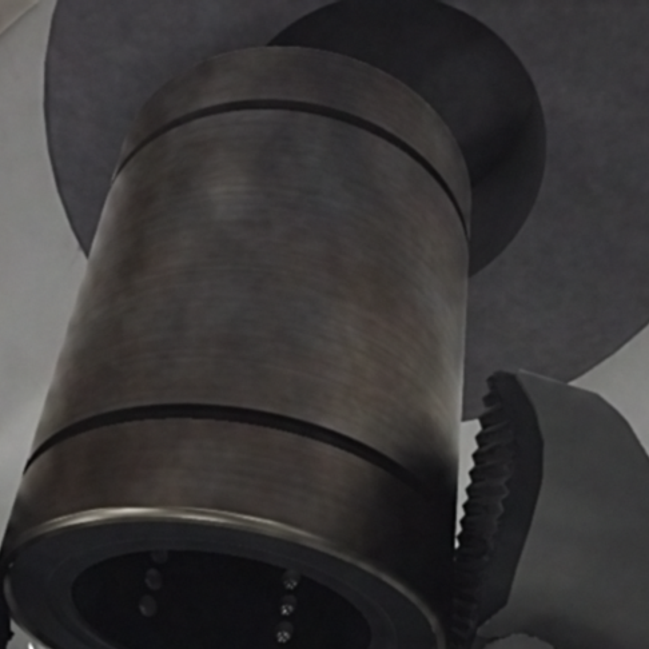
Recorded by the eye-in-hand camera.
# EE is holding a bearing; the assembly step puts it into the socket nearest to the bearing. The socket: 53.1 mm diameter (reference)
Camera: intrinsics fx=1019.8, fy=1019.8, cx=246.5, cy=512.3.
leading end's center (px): (292, 202)
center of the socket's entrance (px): (380, 165)
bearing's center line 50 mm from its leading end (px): (243, 485)
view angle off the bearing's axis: 43°
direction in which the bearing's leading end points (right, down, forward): [0.14, -0.85, 0.50]
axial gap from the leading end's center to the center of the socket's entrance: 23 mm
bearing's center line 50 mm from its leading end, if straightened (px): (243, 414)
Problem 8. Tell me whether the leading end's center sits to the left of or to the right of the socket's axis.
left
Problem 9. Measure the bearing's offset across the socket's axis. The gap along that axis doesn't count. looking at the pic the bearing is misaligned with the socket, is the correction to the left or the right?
to the right
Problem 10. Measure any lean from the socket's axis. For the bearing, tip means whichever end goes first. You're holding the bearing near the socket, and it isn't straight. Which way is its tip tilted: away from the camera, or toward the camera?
toward
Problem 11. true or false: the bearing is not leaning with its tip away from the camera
true
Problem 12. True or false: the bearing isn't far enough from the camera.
True
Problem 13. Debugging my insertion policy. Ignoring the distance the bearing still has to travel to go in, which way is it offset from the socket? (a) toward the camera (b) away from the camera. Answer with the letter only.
a
